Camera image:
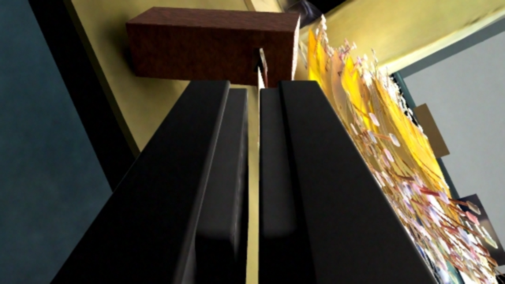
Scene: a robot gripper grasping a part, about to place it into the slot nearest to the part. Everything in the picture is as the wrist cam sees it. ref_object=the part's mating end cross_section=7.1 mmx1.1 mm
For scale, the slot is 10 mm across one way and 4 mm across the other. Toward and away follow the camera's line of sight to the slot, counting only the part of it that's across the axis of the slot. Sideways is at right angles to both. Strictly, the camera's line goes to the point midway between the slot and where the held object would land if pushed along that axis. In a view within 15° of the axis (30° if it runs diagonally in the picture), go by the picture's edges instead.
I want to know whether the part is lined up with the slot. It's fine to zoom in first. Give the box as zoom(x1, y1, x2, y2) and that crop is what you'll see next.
zoom(220, 10, 320, 110)
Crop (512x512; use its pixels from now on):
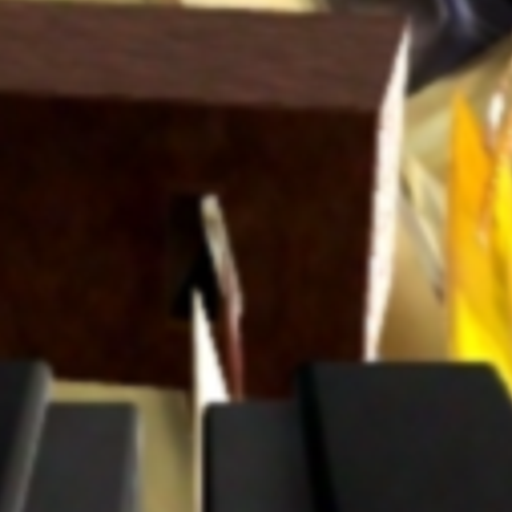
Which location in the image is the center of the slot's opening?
(194, 258)
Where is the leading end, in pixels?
(220, 240)
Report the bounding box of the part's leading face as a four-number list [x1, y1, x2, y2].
[202, 194, 238, 285]
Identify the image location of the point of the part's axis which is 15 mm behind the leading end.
(225, 317)
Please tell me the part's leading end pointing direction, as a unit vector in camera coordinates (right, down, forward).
[0.00, -0.55, 0.84]
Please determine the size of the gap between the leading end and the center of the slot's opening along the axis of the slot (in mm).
1
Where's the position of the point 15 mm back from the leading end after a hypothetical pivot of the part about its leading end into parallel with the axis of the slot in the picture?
(186, 316)
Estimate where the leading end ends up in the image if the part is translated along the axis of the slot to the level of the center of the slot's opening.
(222, 235)
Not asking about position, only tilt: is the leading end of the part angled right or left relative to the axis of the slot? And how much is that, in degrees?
9 degrees left
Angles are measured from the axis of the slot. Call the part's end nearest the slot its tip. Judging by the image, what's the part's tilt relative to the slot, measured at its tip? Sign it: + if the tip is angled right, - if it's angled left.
-9°
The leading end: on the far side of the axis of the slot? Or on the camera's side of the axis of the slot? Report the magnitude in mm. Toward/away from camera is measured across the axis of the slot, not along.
3 mm to the camera's side
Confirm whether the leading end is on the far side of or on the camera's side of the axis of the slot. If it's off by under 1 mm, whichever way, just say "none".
Camera's side
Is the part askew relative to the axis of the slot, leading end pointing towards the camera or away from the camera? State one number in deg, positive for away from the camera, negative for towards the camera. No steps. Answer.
4
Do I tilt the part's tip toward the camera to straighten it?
Yes.
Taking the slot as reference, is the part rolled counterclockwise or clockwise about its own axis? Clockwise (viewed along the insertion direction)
Counterclockwise
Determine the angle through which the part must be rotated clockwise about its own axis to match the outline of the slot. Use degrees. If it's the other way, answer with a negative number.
15
